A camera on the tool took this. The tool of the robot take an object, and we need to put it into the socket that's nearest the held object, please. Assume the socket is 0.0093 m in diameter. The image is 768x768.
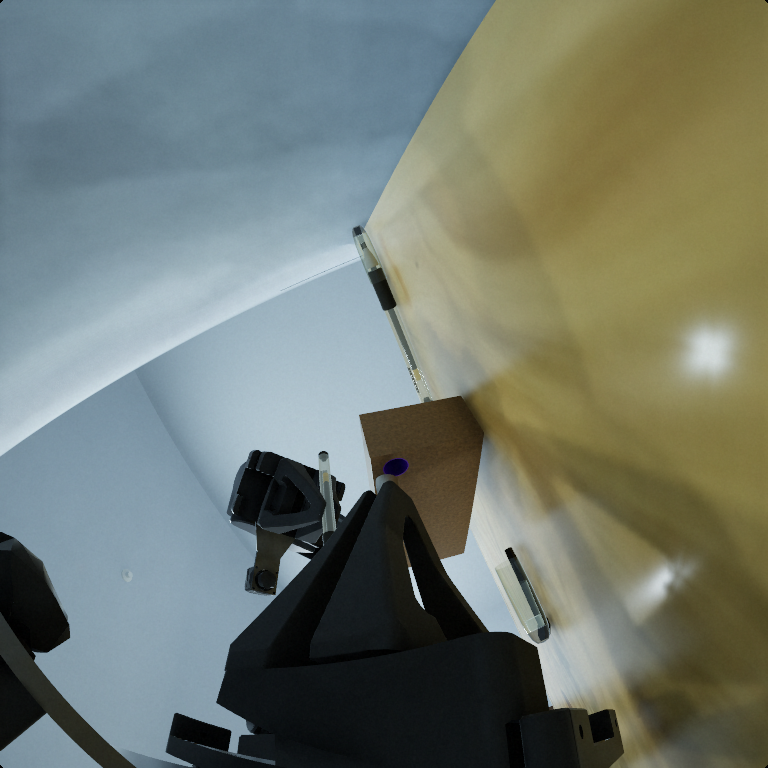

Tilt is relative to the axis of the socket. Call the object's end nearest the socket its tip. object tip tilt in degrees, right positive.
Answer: 11
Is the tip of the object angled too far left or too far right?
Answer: Too far right
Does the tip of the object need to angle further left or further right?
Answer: Further left
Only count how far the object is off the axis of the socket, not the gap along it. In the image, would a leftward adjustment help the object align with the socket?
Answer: No
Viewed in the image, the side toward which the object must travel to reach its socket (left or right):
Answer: Right
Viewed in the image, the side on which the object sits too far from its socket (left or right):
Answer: Left
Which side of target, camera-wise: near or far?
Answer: Far.
